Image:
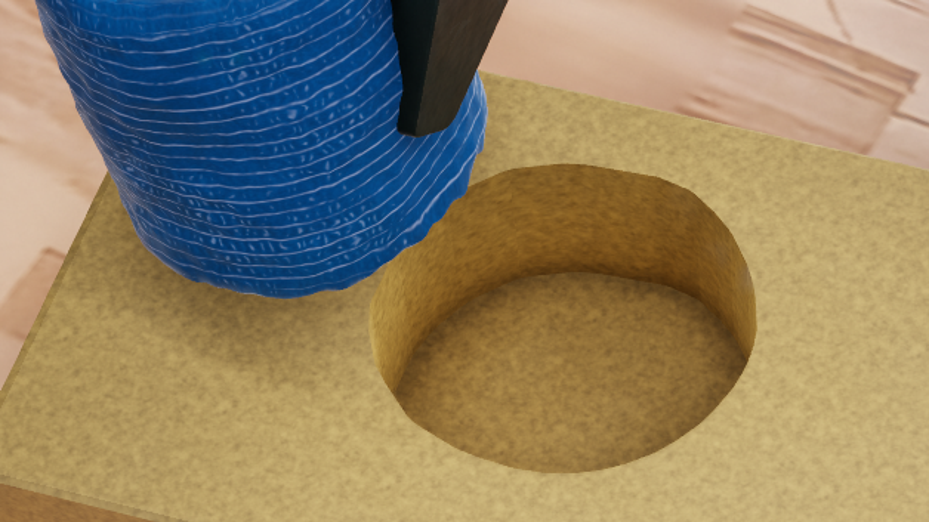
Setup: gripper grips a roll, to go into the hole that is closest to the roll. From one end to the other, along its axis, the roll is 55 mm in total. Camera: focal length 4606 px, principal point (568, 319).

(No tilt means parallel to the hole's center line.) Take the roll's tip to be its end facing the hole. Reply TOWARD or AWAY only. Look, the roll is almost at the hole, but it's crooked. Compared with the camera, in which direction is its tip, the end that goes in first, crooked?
TOWARD

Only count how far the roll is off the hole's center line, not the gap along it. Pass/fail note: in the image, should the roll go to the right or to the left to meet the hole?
To the right

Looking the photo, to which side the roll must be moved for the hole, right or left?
Right

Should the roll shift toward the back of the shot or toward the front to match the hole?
Toward the front

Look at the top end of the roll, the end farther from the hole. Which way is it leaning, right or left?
Left

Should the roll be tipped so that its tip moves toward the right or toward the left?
Its tip should move toward the left.
